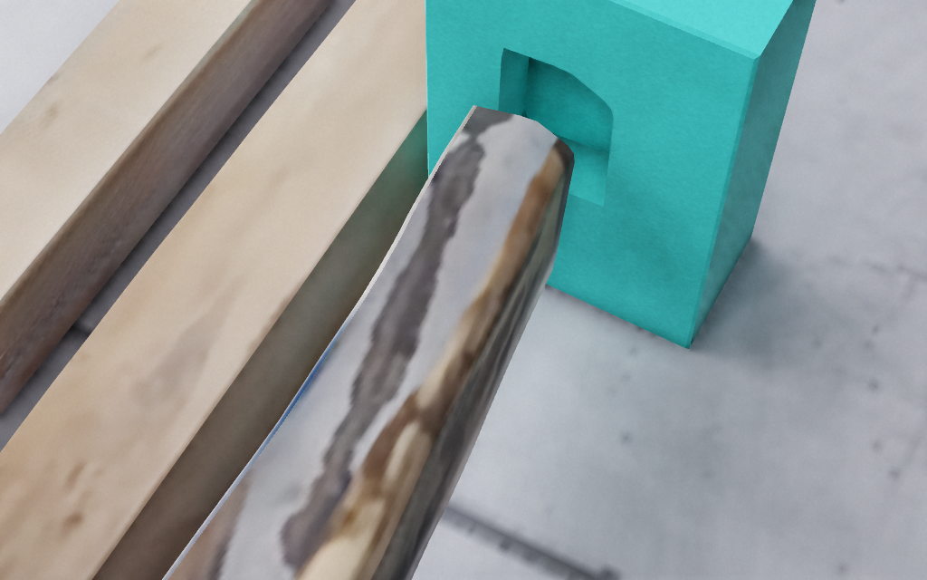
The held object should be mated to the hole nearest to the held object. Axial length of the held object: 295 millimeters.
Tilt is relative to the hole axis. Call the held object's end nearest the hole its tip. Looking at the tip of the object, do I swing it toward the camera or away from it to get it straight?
Toward
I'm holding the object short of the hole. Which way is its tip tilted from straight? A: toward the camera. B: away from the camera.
B
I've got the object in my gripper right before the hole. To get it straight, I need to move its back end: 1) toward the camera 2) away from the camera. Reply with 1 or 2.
2
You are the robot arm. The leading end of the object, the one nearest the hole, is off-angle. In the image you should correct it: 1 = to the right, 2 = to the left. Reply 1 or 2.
1
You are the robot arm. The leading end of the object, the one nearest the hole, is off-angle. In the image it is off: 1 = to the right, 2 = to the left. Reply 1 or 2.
2
